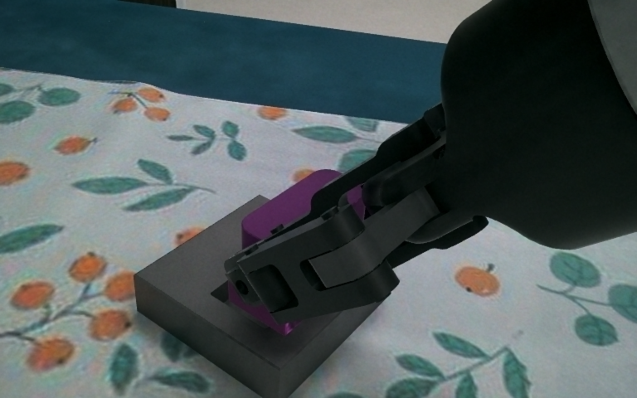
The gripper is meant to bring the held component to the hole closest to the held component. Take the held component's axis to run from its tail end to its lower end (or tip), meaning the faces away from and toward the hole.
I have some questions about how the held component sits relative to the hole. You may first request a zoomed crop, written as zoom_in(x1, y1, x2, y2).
zoom_in(140, 28, 510, 398)
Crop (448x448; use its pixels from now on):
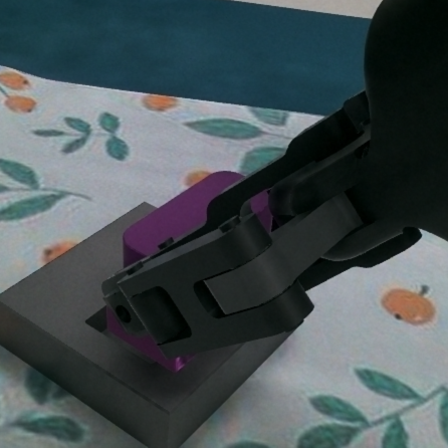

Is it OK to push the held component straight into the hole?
Not yet. Shift the held component 10.0 mm left and 20.9 mm away from the camera. Then guide it straight in.
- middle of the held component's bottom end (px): x=197, y=304
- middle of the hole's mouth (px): x=171, y=298
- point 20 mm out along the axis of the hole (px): x=174, y=260

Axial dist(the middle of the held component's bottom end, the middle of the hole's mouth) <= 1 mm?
no
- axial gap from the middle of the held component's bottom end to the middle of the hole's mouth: 16.8 mm
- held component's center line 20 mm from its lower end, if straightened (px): x=201, y=262
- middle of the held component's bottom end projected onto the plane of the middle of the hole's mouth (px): x=194, y=336
